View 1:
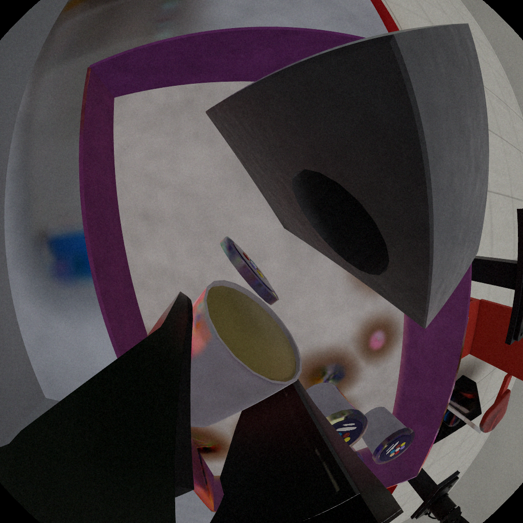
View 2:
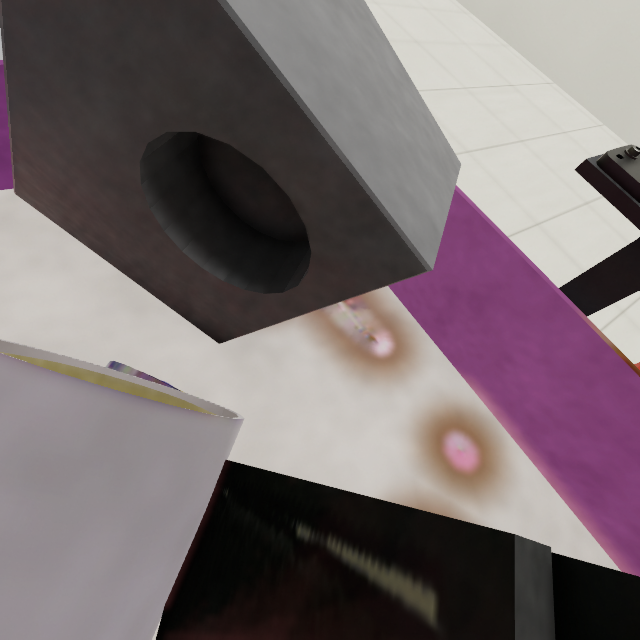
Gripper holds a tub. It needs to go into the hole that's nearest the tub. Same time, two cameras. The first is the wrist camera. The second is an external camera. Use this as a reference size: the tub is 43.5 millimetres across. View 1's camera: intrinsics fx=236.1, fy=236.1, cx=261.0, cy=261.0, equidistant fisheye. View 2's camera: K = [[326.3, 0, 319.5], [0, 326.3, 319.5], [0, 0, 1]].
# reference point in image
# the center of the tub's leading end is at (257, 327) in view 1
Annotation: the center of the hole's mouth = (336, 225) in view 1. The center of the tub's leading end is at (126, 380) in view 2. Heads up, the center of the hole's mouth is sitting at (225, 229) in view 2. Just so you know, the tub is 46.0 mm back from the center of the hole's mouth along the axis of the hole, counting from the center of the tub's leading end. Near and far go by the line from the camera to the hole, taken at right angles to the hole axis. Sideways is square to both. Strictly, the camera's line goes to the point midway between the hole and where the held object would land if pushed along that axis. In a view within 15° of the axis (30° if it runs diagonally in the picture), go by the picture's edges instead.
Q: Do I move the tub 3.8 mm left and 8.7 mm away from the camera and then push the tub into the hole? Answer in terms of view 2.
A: No. Swing the tub's tail end 13° left and 12° towards the camera, pivoting on its leading end. Then make that move, and guide it straight in.
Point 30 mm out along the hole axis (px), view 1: (277, 278)
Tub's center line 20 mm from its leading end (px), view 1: (222, 358)
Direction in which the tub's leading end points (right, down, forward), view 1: [0.67, -0.69, -0.25]
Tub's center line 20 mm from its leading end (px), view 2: (68, 499)
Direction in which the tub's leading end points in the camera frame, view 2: [0.30, -0.91, 0.27]
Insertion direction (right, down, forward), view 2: [0.37, -0.76, 0.53]
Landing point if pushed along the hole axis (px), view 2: (250, 223)
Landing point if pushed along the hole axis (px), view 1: (355, 240)
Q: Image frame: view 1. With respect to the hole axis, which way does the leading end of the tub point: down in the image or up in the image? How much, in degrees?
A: 2° up
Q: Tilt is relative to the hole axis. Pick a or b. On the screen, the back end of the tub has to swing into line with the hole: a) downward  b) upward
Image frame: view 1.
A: b
